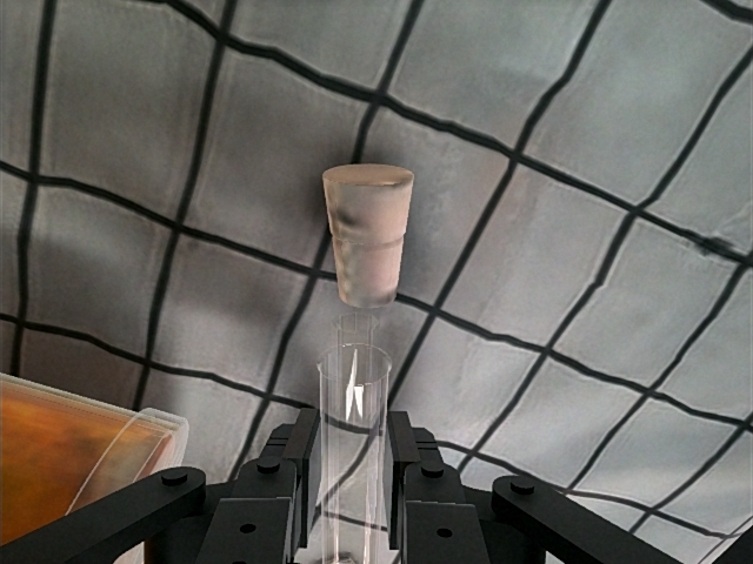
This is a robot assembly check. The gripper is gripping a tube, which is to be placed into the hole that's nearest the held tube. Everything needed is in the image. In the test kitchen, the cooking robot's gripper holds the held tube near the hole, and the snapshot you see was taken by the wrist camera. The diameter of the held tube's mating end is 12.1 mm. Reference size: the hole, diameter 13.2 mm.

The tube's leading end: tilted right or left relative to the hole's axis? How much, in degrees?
1° right
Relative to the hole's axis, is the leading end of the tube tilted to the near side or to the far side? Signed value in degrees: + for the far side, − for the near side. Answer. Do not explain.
3
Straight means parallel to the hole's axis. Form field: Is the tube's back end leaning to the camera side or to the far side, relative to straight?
The back end leans 3° to the camera side.
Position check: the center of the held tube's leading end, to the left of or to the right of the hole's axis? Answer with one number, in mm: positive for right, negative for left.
-3
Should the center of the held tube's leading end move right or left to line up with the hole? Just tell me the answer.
right
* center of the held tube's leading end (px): [355, 322]
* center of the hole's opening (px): [367, 295]
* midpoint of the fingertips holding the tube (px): [352, 449]
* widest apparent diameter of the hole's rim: 51 px
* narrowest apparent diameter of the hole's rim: 23 px
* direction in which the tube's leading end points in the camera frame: [0.03, -0.92, -0.39]
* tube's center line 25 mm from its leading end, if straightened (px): [356, 396]
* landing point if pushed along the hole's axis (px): [355, 294]
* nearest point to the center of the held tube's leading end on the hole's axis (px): [367, 322]
